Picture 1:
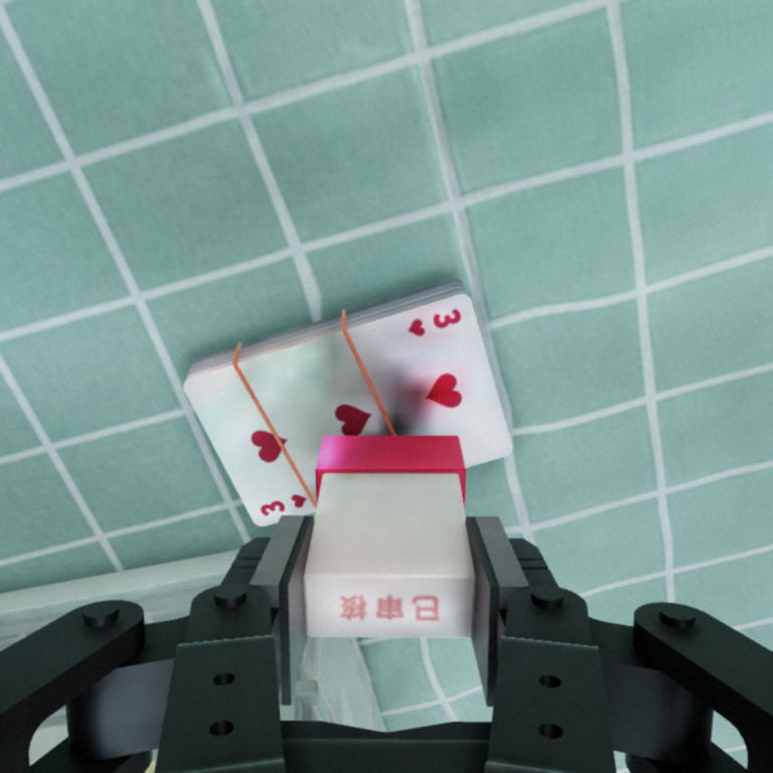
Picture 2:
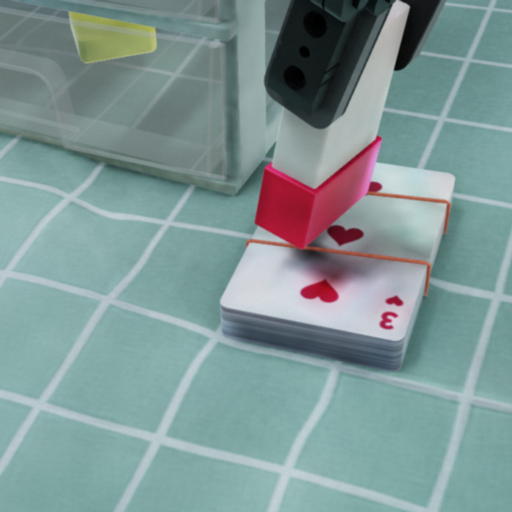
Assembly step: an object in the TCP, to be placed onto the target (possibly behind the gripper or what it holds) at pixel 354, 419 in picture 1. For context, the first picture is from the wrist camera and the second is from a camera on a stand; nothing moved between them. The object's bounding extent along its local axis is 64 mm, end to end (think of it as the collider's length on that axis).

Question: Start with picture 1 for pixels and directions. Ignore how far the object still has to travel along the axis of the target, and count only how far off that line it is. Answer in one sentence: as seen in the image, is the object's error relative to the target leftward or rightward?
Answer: Its error is rightward.
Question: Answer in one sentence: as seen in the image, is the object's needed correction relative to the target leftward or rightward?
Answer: Its needed correction is leftward.
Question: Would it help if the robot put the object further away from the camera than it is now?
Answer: No
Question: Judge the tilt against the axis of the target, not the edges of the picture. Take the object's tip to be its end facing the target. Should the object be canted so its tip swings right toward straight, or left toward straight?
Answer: Left
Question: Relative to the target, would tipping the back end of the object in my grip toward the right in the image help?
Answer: Yes
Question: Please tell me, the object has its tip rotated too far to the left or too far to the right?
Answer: Too far to the right.
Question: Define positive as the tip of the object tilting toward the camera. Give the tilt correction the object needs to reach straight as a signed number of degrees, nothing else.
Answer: 8
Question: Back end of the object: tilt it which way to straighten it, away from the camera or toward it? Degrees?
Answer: Away from the camera, 8°
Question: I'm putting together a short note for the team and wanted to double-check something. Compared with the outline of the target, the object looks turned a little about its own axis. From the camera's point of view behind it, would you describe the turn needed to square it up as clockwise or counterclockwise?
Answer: Counterclockwise
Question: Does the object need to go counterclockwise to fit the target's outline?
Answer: Yes
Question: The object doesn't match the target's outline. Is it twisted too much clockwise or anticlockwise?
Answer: clockwise
